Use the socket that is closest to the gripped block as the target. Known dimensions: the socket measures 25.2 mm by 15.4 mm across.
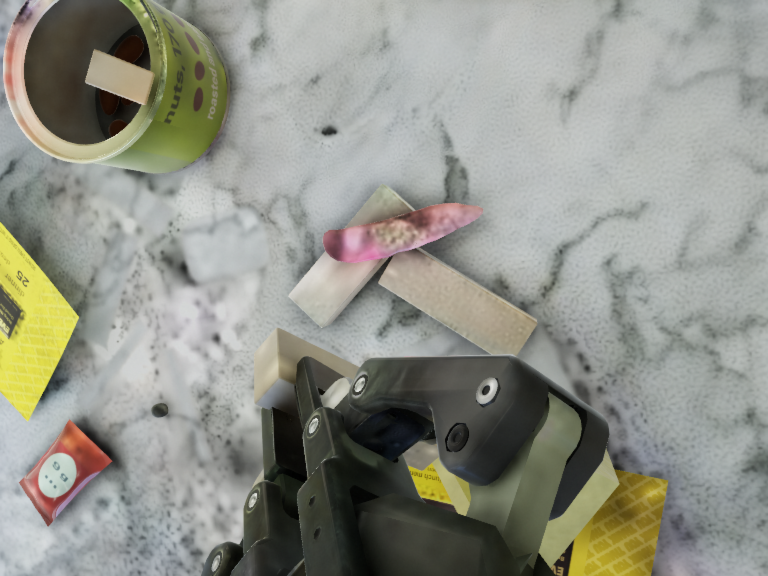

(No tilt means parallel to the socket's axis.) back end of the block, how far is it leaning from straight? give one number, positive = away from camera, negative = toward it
-6°
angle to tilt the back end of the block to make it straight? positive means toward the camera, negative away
-6°
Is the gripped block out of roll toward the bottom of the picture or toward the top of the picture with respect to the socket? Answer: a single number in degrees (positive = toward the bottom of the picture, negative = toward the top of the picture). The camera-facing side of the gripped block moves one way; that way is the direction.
14
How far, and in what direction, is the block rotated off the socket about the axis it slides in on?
14 degrees clockwise
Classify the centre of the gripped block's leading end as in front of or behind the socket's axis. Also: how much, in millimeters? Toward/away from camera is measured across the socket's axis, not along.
in front, 1.7 mm
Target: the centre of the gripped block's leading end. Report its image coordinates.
(427, 436)
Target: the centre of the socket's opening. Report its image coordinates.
(474, 478)
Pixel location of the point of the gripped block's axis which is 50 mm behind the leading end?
(326, 391)
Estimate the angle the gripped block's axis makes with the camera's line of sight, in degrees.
50°
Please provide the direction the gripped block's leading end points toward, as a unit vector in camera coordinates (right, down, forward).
[0.75, 0.44, 0.50]
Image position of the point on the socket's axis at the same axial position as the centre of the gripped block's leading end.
(417, 454)
